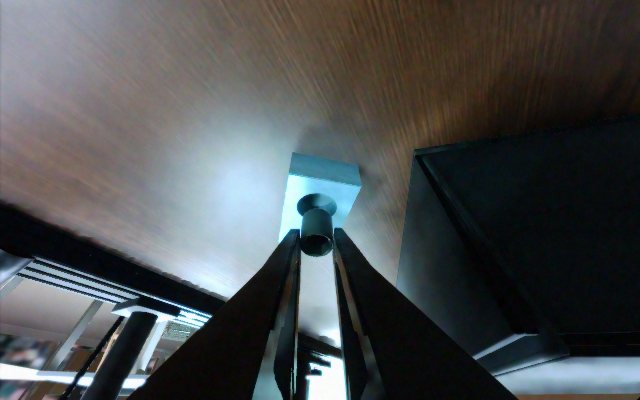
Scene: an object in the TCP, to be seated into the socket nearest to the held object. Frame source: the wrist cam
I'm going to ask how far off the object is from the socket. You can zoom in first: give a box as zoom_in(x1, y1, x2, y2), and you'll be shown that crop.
zoom_in(260, 170, 360, 270)
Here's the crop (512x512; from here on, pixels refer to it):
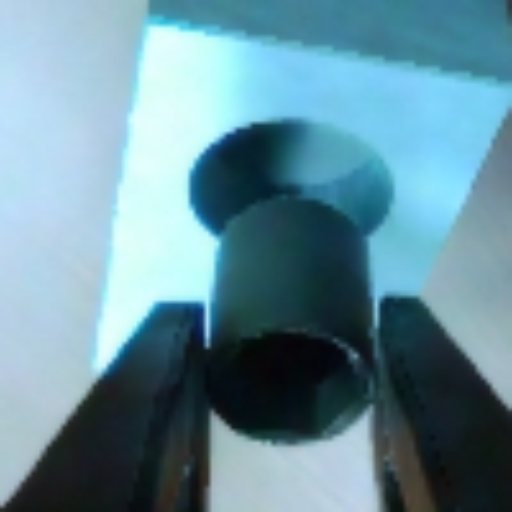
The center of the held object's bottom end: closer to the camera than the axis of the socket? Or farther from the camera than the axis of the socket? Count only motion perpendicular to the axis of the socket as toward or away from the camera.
farther
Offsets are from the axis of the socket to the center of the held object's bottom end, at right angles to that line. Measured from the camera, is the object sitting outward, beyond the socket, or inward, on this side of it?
Outward
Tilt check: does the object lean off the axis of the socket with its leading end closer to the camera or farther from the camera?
farther
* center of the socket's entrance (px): (291, 194)
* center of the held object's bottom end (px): (293, 256)
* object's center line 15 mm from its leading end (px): (291, 356)
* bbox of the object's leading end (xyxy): [217, 194, 369, 314]
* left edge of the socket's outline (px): (187, 192)
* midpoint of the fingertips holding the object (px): (289, 358)
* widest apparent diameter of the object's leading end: 153 px
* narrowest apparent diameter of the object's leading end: 121 px
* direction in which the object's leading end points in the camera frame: [0.00, -0.54, 0.84]
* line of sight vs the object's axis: 38°
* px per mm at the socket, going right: 9.6
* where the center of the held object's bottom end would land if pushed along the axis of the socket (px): (294, 226)
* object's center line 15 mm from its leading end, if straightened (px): (290, 379)
